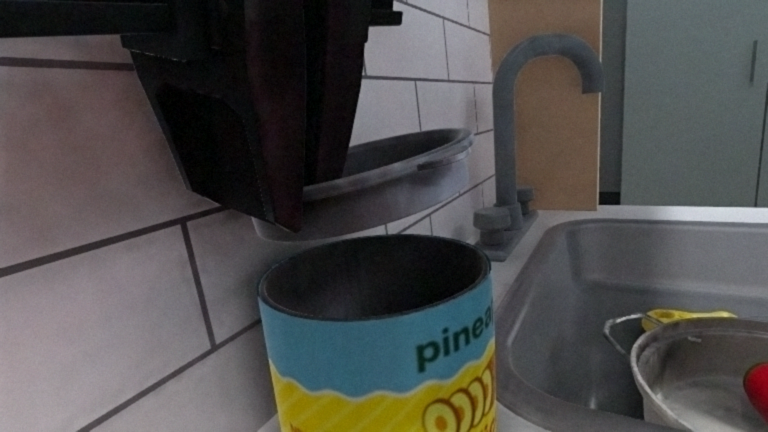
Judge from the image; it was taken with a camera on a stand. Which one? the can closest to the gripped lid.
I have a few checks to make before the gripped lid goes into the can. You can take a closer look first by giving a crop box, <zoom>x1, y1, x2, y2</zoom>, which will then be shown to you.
<zoom>220, 62, 590, 432</zoom>
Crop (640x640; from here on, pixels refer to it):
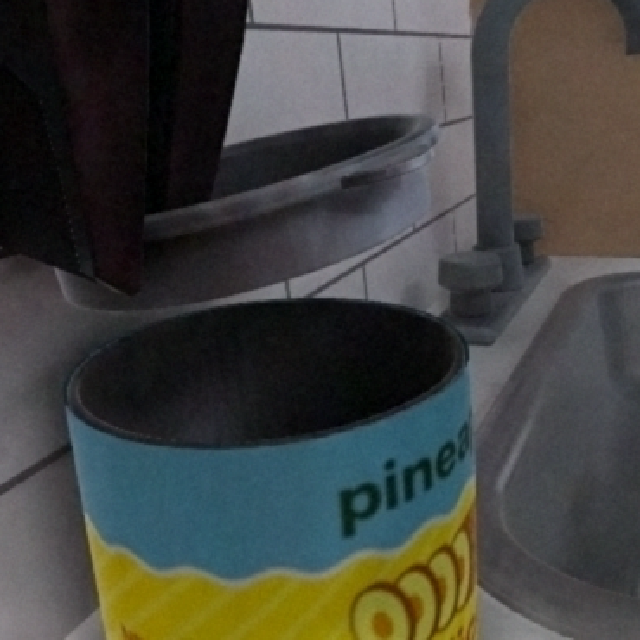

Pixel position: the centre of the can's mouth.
[266, 353]

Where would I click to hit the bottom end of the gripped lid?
[246, 238]

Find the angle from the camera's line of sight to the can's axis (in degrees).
70 deg

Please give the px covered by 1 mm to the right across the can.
6.2

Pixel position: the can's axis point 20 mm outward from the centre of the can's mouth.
[252, 233]

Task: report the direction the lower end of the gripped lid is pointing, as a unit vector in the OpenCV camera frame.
[0.24, 0.93, 0.27]

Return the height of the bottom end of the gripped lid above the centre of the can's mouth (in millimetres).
18.8 mm

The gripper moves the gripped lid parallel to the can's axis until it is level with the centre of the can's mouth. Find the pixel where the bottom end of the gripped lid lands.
[259, 348]

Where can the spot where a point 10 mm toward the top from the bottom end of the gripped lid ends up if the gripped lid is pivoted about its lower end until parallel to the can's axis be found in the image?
[240, 176]

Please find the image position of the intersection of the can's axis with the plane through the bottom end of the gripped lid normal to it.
[253, 241]

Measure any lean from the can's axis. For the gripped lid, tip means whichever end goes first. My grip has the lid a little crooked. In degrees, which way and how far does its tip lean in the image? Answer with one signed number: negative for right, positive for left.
-8°

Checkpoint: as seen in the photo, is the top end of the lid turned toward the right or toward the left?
left

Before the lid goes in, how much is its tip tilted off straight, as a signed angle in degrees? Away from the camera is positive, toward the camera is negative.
+2°

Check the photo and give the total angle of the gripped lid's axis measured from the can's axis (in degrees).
9 deg
